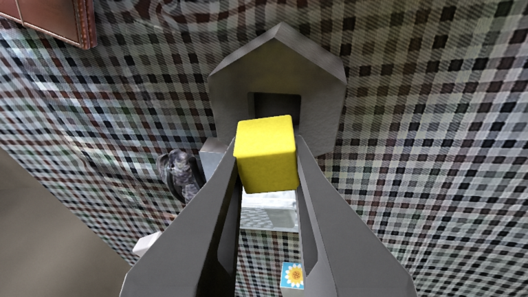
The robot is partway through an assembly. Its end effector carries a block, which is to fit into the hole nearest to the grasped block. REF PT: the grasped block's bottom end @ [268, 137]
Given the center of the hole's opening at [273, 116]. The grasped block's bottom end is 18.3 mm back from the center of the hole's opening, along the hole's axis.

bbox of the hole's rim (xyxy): [246, 91, 301, 139]
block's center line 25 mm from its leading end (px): [267, 171]
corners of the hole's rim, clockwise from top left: [246, 91], [301, 94], [298, 139], [250, 135]
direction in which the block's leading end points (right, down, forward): [0.02, -0.66, 0.75]
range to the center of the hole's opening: 14.5 cm
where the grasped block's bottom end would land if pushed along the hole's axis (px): [273, 119]
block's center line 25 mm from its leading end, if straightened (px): [259, 169]

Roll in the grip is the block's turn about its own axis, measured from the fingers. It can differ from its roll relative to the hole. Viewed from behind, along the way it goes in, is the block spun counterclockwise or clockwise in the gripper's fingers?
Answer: counterclockwise

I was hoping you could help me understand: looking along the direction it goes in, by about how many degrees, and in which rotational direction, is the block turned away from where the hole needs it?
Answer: 7.8° counterclockwise

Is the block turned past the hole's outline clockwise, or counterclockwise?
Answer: counterclockwise

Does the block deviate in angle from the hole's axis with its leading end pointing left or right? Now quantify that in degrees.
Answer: left, 9.3°

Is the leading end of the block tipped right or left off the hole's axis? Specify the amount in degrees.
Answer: left, 9.3°

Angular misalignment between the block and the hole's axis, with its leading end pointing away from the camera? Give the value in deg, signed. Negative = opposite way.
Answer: -0.9

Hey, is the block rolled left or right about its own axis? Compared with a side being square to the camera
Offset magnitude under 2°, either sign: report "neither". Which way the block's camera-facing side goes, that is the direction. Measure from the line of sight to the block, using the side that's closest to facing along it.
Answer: left

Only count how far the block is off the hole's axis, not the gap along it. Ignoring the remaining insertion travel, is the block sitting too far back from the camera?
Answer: Yes.
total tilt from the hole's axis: 9.3°
